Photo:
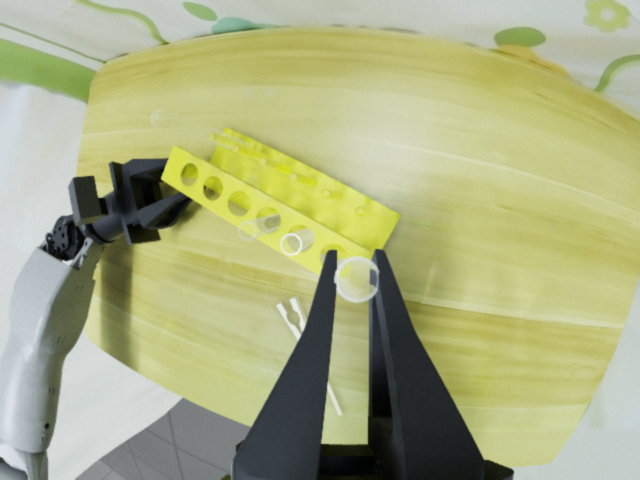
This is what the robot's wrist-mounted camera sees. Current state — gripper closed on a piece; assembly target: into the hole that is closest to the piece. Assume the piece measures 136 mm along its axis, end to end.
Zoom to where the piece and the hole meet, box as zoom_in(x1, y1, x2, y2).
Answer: zoom_in(300, 220, 400, 320)
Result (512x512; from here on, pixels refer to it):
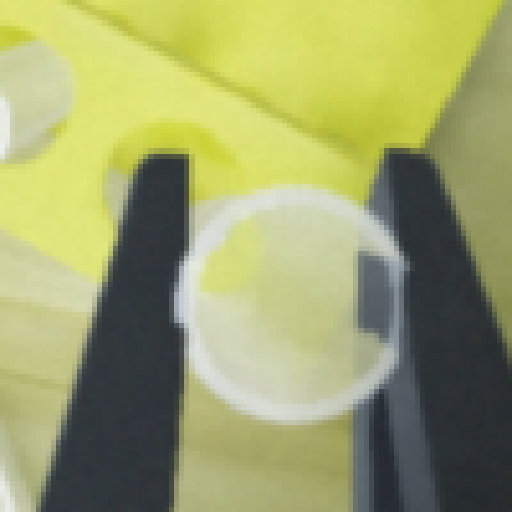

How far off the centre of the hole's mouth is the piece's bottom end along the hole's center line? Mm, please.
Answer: Can't tell exactly when looking along the axis: about 0 to 16 mm. A side view would settle it.

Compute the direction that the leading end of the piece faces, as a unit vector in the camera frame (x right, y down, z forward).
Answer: [0.04, 0.07, 1.00]

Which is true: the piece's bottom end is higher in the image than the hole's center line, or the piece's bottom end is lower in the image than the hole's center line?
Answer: Lower

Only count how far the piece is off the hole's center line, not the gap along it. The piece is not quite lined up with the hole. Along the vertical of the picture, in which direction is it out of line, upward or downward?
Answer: Downward

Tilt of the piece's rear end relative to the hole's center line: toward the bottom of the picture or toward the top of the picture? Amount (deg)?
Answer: 11 deg up

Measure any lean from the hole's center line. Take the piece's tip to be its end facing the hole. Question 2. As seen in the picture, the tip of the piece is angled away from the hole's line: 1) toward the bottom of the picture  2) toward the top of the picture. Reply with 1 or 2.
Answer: 1

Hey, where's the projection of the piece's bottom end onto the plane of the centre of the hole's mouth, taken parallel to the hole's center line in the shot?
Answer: [223, 234]

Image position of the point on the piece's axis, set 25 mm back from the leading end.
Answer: [222, 250]

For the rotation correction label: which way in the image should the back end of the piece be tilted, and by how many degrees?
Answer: Left, 10°

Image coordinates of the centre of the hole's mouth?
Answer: [172, 193]

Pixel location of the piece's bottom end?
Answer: [215, 245]
